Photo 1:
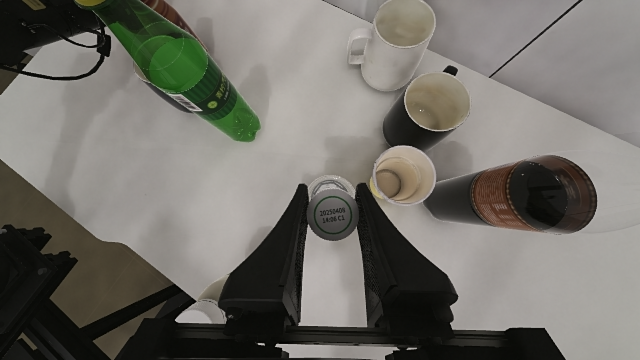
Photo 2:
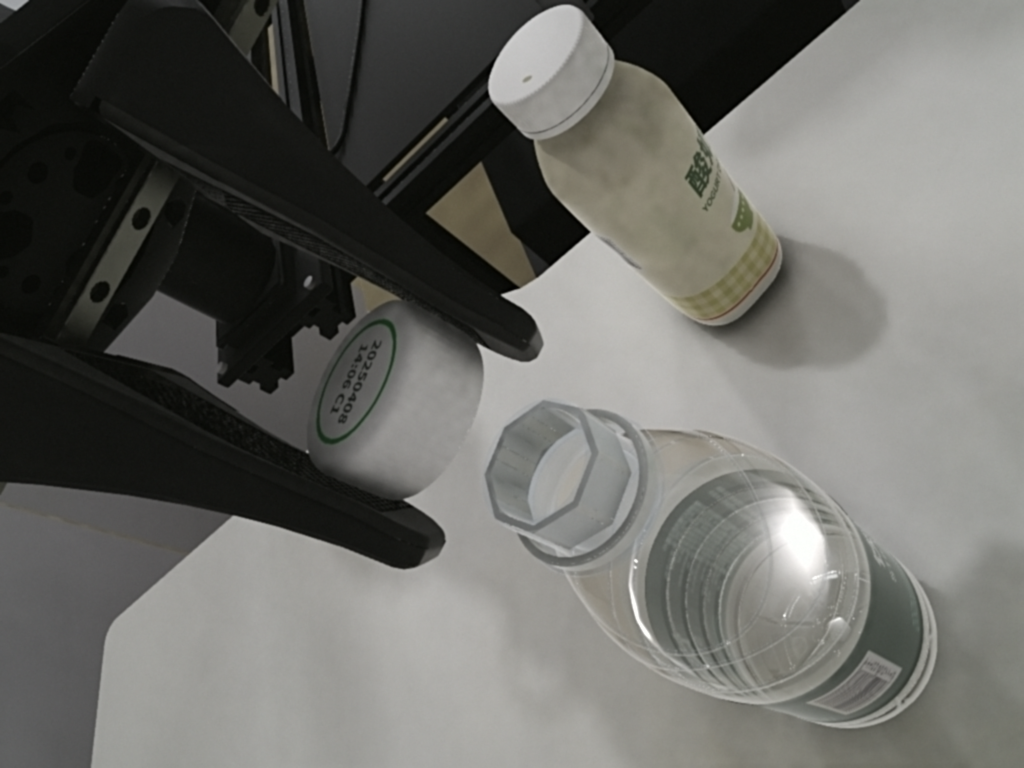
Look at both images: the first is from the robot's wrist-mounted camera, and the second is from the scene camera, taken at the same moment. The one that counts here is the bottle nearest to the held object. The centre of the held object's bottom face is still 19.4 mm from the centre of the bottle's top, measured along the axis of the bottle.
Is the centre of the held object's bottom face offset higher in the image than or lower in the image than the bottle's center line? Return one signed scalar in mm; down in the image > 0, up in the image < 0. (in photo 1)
10.0
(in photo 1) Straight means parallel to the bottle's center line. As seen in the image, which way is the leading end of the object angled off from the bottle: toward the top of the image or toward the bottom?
top
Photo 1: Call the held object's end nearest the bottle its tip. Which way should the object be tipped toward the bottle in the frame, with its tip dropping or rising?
dropping
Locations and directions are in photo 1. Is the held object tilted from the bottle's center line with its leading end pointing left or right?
left
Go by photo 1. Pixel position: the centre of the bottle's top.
[329, 197]
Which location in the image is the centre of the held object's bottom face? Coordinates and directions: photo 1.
[332, 211]
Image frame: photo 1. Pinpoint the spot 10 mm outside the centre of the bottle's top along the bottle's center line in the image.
[329, 196]
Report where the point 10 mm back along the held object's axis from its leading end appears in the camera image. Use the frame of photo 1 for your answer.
[332, 213]
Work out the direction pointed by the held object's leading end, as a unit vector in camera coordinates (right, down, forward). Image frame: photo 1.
[0.03, 0.00, 1.00]
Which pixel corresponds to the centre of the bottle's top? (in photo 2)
[535, 462]
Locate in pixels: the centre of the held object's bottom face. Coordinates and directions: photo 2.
[424, 414]
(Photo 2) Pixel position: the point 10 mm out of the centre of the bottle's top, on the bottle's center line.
[500, 443]
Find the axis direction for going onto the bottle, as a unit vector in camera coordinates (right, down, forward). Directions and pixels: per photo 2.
[0.62, 0.40, 0.67]
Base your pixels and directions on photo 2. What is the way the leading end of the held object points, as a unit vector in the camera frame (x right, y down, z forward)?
[0.72, 0.41, 0.55]
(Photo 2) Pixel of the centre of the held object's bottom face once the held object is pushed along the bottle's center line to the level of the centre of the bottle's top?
[496, 452]
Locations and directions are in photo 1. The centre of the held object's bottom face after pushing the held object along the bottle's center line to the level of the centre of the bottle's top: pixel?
[332, 210]
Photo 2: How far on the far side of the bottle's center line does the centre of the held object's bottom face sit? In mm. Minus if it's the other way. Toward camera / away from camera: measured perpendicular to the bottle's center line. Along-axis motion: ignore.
10.0
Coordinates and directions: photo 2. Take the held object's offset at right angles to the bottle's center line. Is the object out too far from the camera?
Yes
